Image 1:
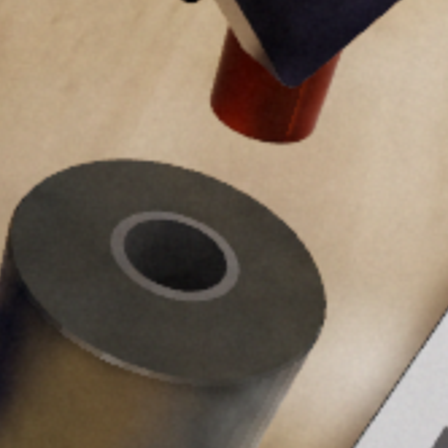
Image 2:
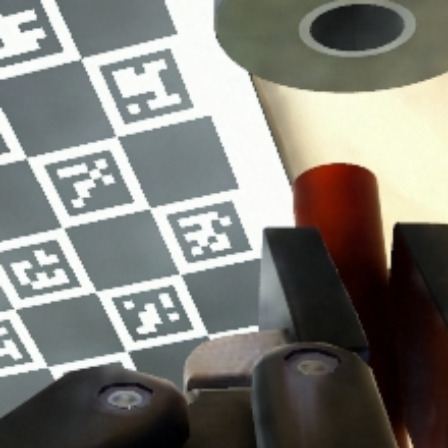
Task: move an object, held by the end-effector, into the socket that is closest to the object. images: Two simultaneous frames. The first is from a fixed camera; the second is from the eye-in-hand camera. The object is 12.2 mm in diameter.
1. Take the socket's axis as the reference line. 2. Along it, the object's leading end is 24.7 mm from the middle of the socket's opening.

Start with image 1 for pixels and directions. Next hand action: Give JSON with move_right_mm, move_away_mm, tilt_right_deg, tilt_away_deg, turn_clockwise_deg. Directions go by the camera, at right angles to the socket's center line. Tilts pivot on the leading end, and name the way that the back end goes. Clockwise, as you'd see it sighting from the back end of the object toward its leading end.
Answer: {"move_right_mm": -3.6, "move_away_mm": 2.6, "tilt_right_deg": 4, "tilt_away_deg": 2, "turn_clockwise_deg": 0}
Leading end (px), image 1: [261, 116]
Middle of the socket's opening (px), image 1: [176, 253]
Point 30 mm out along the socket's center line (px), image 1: [250, 54]
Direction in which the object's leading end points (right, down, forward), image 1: [-0.24, 0.78, 0.58]
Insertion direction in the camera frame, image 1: [-0.32, 0.77, 0.55]
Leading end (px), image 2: [334, 181]
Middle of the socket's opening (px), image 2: [357, 28]
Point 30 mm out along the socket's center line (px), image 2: [368, 214]
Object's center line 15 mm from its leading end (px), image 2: [343, 279]
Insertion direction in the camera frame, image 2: [0.00, -0.90, 0.44]
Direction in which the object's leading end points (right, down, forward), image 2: [-0.03, -0.86, 0.50]
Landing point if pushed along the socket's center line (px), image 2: [327, 30]
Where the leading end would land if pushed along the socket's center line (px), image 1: [197, 275]
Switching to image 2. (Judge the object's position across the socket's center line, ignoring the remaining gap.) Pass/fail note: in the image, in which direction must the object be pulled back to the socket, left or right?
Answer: Right
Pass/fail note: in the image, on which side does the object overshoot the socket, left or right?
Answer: Left
